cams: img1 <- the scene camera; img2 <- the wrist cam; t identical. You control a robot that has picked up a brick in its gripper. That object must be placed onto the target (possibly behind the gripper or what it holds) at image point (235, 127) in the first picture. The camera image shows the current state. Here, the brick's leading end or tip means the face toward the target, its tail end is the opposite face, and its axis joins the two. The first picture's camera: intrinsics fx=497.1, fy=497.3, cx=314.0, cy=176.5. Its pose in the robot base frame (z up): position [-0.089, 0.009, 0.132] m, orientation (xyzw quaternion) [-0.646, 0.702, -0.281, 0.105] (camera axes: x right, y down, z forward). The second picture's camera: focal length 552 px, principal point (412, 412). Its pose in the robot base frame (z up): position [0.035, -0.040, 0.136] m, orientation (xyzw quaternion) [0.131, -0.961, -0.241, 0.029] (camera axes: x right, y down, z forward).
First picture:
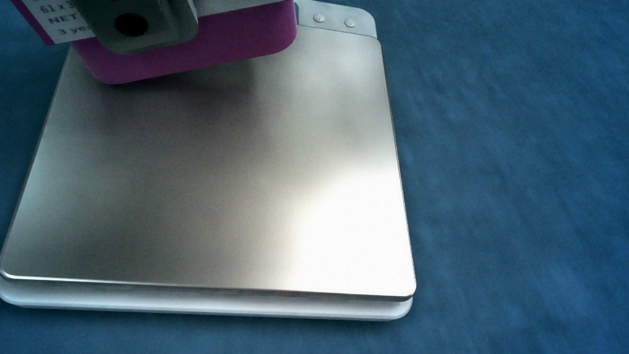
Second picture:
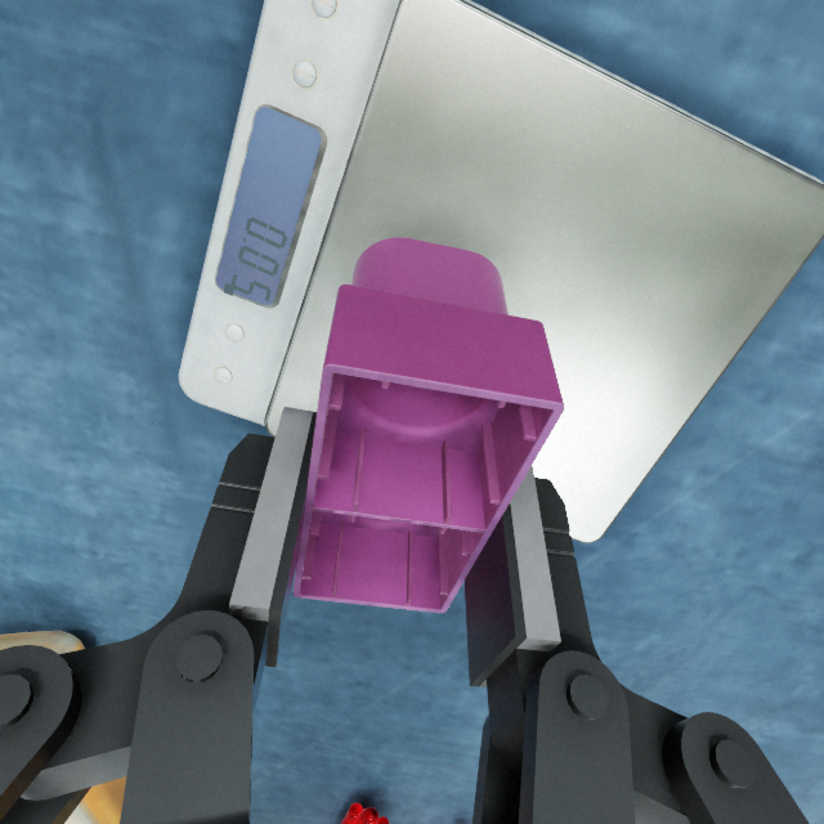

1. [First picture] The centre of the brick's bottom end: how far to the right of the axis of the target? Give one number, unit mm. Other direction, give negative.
-13.8

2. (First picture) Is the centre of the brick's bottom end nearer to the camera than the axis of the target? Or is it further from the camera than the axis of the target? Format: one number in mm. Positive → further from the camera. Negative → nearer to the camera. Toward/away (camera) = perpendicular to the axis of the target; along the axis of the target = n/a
+23.6

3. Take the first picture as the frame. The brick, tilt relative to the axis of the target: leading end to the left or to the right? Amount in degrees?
16 deg right

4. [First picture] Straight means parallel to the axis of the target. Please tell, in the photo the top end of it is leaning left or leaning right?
left

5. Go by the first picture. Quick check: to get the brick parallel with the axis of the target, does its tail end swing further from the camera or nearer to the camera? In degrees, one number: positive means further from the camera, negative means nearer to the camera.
+6

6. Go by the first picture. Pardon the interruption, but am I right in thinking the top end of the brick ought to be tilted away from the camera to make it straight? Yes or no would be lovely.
Yes

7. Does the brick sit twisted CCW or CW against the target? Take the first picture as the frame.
It sits twisted 10° CCW.
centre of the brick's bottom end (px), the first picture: (193, 32)
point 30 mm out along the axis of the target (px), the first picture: (245, 50)
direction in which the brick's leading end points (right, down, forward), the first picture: [0.06, 0.44, 0.90]
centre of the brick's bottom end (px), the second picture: (405, 369)
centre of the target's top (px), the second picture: (524, 329)
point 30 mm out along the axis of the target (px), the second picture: (553, 386)
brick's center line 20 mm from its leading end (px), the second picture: (402, 439)
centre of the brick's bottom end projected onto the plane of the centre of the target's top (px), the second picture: (406, 348)
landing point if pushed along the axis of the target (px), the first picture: (192, 62)
